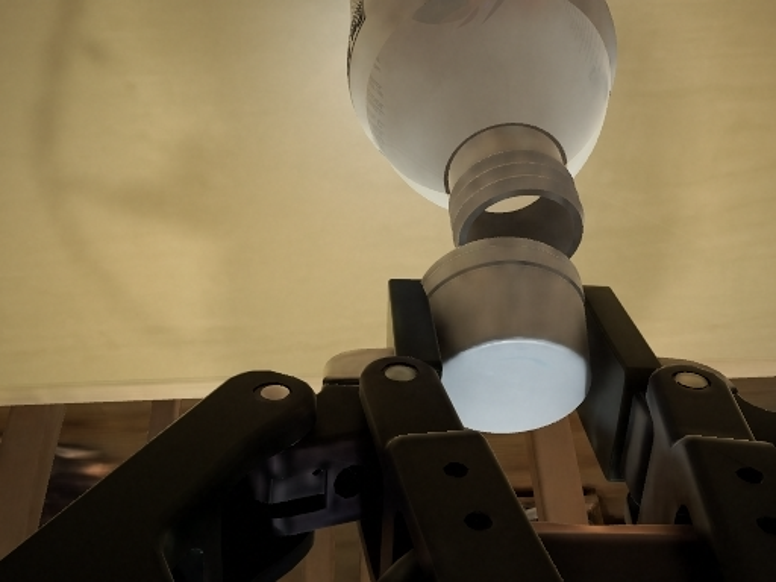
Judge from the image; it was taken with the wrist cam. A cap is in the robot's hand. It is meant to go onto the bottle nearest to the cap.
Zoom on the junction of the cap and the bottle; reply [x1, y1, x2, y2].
[280, 60, 650, 430]
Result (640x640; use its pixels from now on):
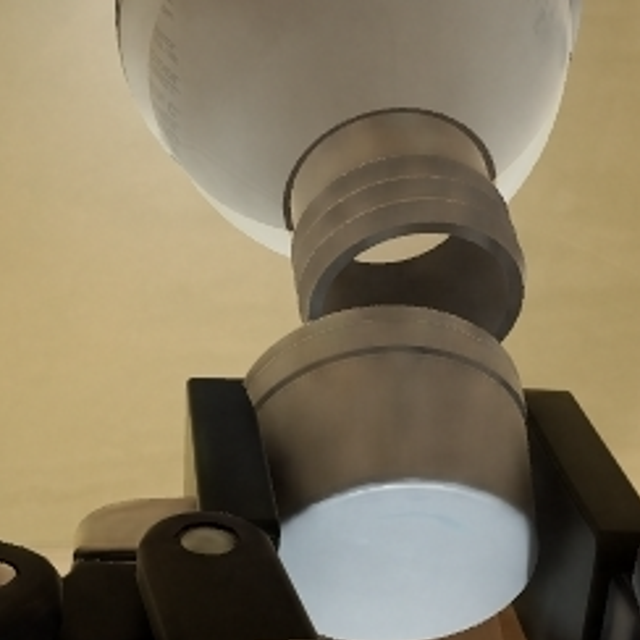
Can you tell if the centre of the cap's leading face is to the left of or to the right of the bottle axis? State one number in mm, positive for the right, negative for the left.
-6.7
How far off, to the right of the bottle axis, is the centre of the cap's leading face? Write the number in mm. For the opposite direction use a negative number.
-6.7
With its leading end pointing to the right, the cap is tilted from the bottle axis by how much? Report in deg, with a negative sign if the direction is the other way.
3
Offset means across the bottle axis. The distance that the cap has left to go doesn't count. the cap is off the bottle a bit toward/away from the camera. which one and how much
away, 6.2 mm
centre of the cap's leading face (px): [377, 407]
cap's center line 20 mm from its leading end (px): [395, 545]
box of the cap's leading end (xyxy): [235, 303, 521, 496]
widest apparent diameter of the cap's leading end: 287 px
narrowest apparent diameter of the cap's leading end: 192 px
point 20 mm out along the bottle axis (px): [444, 431]
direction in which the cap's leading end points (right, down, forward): [-0.01, -0.73, 0.68]
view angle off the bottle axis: 43 degrees
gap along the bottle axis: 8.5 mm
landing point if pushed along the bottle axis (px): [367, 357]
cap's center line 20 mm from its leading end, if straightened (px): [403, 541]
